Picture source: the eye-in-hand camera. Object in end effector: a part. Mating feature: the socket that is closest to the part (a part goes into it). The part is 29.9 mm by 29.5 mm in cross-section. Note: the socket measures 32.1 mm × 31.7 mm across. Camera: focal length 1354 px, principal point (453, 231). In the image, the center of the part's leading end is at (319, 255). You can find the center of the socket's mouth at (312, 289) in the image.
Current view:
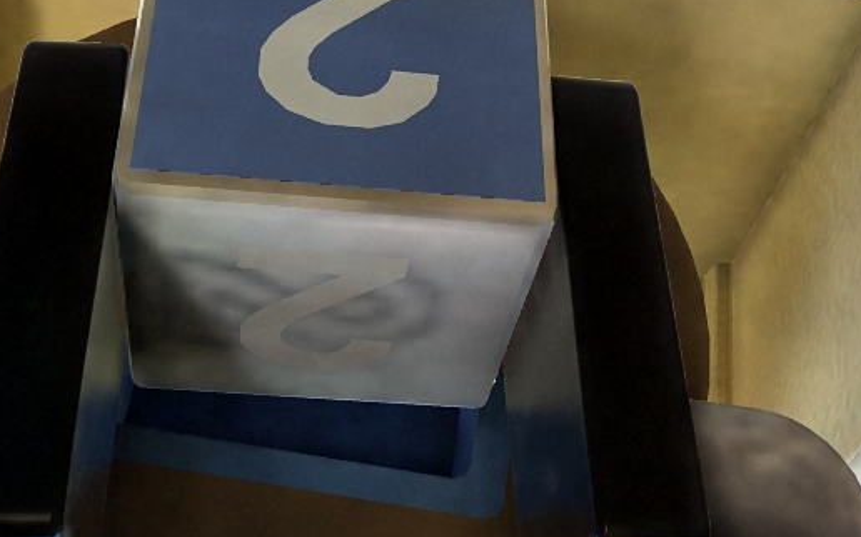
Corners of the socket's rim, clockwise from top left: (174, 121), (505, 180), (470, 481), (84, 417)
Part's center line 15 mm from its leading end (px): (332, 154)
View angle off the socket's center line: 32 deg
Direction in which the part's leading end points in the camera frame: [-0.15, 0.55, 0.82]
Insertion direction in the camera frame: [-0.14, 0.56, 0.82]
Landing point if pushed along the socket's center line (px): (318, 267)
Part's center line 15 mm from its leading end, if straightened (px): (331, 153)
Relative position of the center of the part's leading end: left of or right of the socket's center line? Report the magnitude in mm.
Right, 0.3 mm
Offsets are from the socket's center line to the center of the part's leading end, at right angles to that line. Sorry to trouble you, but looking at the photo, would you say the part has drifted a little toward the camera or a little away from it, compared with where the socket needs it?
away
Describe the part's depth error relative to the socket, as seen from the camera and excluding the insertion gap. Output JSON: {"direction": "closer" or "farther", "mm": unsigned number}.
{"direction": "farther", "mm": 2.4}
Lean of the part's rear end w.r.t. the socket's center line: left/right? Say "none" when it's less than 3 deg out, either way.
none
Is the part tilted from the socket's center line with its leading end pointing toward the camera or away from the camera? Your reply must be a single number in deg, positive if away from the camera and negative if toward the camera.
+1
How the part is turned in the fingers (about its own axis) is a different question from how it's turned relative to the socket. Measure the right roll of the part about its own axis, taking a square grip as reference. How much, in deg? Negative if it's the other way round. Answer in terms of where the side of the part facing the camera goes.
-2
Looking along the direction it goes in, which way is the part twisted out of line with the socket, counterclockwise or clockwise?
It's twisted 7° counterclockwise out of line.
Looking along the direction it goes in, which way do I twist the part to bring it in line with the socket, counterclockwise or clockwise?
Twist it 7° clockwise.
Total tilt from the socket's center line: 1 deg
